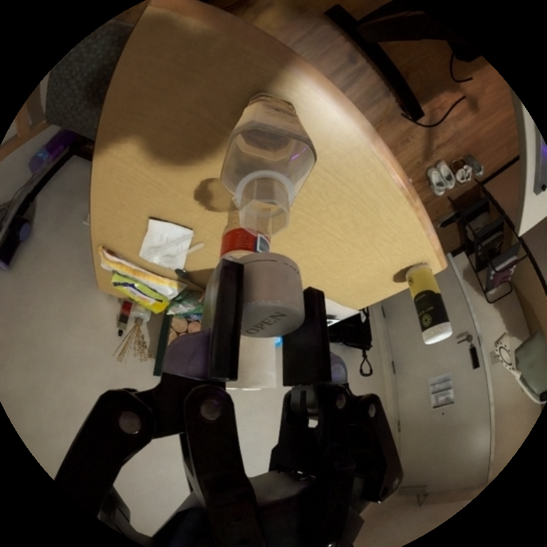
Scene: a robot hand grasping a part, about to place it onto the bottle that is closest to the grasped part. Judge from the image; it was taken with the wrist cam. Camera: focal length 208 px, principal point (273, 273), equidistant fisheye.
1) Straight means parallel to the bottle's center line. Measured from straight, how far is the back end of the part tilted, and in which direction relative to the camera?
6°, toward the camera
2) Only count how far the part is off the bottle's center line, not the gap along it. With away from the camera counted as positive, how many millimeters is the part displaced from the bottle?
5.7 mm
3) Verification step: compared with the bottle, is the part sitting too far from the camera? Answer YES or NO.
YES
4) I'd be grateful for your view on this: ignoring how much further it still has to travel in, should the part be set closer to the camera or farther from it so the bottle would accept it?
closer
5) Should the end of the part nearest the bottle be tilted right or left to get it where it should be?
right
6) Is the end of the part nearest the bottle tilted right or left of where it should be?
left
